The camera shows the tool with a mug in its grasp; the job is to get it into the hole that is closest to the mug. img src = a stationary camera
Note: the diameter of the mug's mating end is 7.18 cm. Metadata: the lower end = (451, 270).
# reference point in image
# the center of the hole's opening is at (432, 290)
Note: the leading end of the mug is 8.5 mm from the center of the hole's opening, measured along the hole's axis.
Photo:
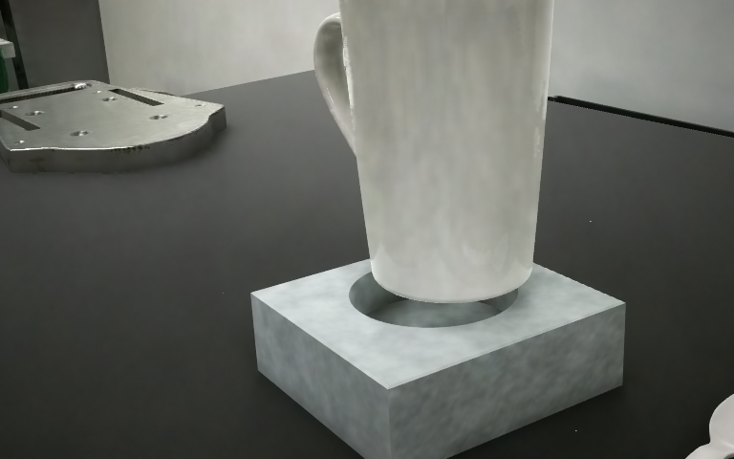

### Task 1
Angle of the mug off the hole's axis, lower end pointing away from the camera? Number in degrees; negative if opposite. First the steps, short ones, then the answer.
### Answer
If it were straight, the mug would be seen about 67° from end-on
It's seen about 67° from end-on
Its tail end leans 67 - 67 = 0°
=> 0
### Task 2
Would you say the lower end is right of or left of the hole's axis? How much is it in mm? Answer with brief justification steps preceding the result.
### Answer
Lower end at (451, 270), hole at (432, 290)
Gap along the axis ≈ 8.5 mm
Pushed straight in, it lands at (452, 288)
Its miss has a component of 19.1 px right
Scale that way ≈ 2.31 px/mm
Offset = 19.1 / 2.31 = 8.3 mm
=> 8.3 mm right
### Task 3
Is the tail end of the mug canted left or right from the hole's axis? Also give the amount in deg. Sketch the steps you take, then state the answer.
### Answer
Lower end at (451, 270)
50 mm back along its center line: (448, 160)
If it were straight, that would be at (449, 159)
The difference has a component of 0.2 px left
At about 2.41 px/mm, that's 0.2 / 2.41 = 0.1 mm
Its tail end leans asin(0.1 / 50) = 0° that way
=> 0°
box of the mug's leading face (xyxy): [372, 241, 531, 304]
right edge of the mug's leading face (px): (531, 268)
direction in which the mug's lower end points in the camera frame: [0.05, 0.93, 0.36]
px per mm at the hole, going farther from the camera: 0.9
